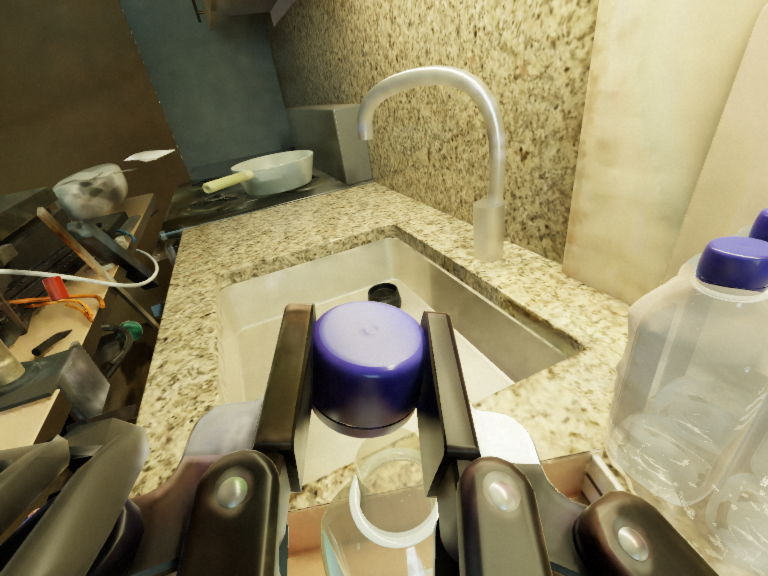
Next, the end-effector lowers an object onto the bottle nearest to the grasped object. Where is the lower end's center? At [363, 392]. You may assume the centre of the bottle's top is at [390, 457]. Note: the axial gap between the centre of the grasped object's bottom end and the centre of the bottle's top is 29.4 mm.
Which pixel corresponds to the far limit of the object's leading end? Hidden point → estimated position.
[356, 354]

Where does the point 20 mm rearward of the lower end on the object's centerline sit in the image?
[370, 335]

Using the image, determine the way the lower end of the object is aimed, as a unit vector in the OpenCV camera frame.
[-0.11, 0.84, 0.53]

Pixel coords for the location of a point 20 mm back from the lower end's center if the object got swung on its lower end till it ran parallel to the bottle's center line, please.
[349, 334]

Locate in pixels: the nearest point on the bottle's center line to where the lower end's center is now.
[376, 390]

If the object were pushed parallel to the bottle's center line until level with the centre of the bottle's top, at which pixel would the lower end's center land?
[379, 459]

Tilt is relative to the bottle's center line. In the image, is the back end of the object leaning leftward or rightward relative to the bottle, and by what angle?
Rightward, 14°

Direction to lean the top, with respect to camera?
Away from the camera.

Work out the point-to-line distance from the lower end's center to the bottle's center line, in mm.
4 mm
